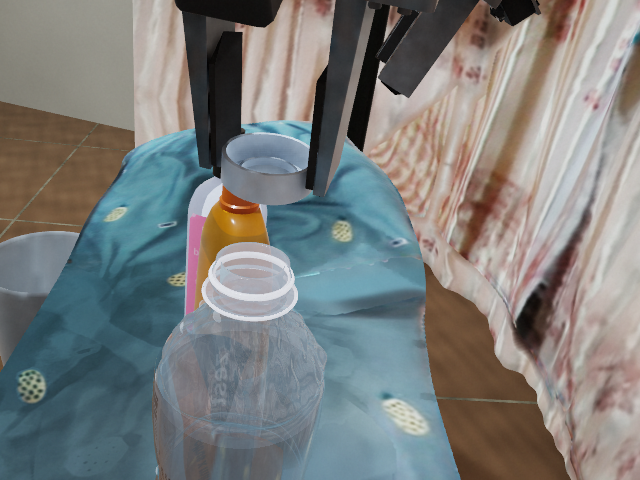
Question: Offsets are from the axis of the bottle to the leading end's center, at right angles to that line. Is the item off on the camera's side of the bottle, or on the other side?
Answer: the camera's side

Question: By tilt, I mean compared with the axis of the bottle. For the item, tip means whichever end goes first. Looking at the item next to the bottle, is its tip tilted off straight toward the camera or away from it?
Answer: Its tip is tilted off away from the camera.

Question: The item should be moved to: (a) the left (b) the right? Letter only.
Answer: a

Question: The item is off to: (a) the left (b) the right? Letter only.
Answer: b
